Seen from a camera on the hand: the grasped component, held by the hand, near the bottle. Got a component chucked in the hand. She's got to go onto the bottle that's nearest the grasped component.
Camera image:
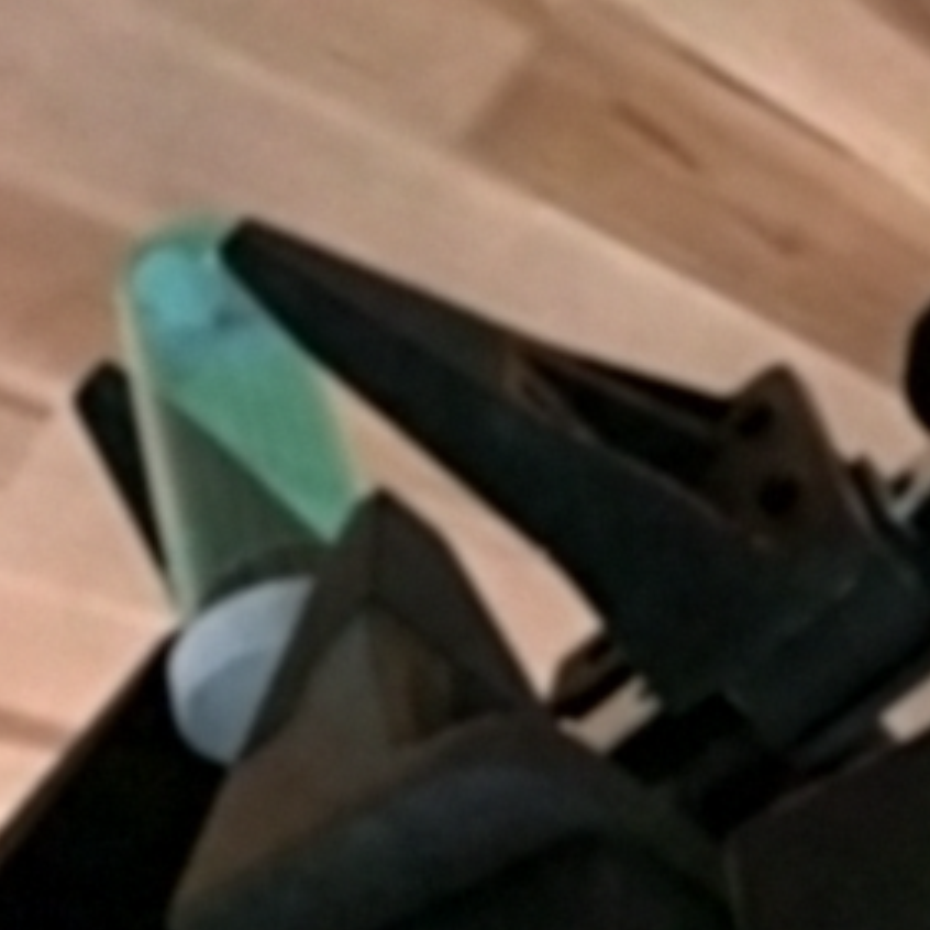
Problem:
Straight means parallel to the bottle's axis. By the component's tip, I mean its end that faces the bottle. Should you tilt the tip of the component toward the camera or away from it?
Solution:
away
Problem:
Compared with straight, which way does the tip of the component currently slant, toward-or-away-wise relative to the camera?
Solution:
Toward the camera
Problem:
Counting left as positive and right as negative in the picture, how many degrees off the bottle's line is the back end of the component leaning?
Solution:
4°
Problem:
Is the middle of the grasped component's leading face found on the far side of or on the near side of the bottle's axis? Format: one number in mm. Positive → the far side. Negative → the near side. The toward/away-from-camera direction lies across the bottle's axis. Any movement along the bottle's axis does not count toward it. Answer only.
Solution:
2.5
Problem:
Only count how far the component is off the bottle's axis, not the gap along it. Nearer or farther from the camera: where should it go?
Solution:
nearer
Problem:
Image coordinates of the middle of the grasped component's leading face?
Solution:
[297, 652]
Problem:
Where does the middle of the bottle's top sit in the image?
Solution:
[293, 617]
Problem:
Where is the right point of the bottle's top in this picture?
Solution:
[401, 588]
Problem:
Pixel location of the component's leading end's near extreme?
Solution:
[277, 580]
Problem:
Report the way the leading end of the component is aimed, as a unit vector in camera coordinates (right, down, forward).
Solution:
[-0.11, -0.77, 0.63]
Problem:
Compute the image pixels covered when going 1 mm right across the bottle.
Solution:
9.7
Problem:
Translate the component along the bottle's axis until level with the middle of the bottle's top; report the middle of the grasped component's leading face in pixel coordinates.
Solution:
[292, 634]
